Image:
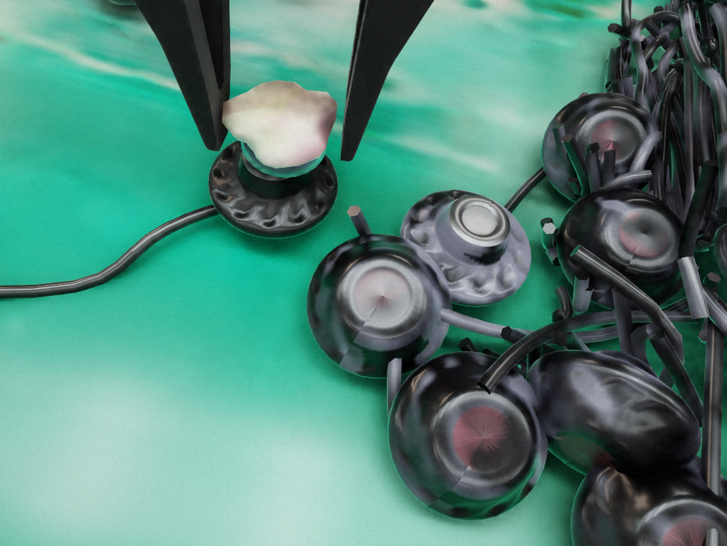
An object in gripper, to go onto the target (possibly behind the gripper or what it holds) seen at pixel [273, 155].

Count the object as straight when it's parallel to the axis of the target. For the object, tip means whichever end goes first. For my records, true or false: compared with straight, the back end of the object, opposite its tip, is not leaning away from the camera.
True
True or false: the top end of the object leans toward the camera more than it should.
True
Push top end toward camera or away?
away
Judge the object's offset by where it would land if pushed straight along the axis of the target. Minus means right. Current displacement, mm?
-3.2 mm
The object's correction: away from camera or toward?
Toward the camera.
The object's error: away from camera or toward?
Away from the camera.
